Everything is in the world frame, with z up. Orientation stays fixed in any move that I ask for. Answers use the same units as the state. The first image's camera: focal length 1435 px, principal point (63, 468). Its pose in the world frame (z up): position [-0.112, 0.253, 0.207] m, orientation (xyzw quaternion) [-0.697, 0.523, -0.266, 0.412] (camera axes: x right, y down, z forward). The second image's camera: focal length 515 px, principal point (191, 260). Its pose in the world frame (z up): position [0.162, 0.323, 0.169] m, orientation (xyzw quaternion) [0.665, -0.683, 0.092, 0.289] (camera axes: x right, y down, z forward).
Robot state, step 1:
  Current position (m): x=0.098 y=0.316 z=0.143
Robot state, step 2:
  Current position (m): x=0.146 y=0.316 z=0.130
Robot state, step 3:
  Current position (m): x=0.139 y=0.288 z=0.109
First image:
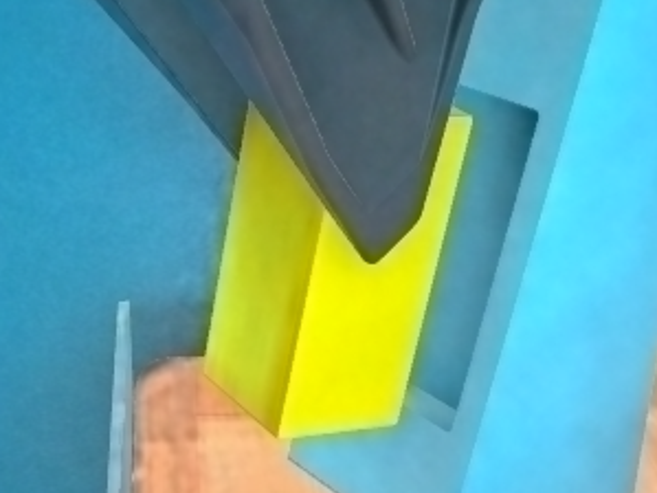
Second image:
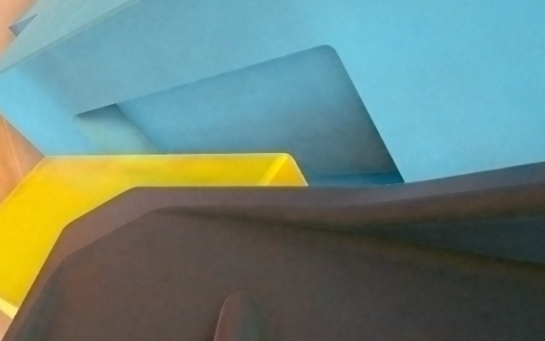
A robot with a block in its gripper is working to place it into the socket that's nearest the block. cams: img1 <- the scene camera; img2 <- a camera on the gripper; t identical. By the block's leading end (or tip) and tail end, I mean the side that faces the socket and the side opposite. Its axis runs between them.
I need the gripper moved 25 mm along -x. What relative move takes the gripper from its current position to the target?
x=-0.025 y=0.000 z=0.000
